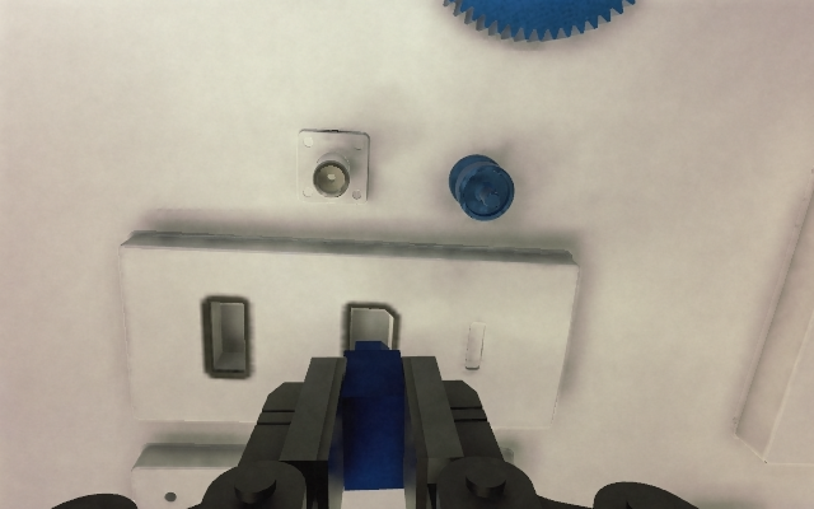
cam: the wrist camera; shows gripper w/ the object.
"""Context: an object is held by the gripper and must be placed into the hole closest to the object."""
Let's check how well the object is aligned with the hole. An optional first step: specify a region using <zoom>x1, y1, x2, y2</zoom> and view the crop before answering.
<zoom>250, 260, 480, 490</zoom>
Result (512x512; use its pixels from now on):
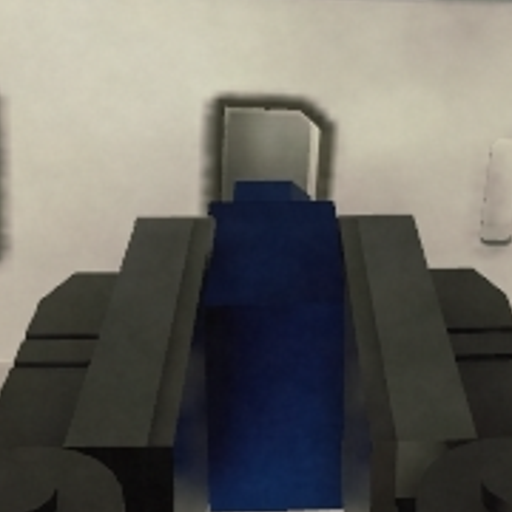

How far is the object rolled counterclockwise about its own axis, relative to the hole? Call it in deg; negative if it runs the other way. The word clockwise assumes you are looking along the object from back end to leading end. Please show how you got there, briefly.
Across its leading end, its midline runs from (235, 252) to (312, 250)
Matched to the hole, that would run from (235, 250) to (312, 252)
So it's rolled about 4° counterclockwise
Answer: 4

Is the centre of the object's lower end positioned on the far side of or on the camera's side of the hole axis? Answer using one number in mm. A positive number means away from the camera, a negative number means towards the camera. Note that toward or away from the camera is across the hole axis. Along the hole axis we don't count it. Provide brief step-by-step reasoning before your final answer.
Leading end at (274, 251), hole at (269, 185)
Gap along the axis ≈ 19.3 mm
Pushed straight in, it lands at (270, 166)
Its miss has a component of 19.2 px towards the camera
Scale that way ≈ 7.54 px/mm
Offset = 19.2 / 7.54 = 2.5 mm
Answer: -2.5

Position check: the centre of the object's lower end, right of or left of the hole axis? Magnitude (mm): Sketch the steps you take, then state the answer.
Leading end at (274, 251), hole at (269, 185)
Gap along the axis ≈ 19.3 mm
Pushed straight in, it lands at (270, 166)
Its miss has a component of 2.3 px right
Scale that way ≈ 8.46 px/mm
Offset = 2.3 / 8.46 = 0.3 mm
Answer: 0.3 mm right

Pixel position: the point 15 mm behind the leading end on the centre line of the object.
(275, 336)

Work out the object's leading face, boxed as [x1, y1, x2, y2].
[234, 179, 312, 321]

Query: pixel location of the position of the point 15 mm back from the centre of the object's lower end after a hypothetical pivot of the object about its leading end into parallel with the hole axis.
(277, 337)
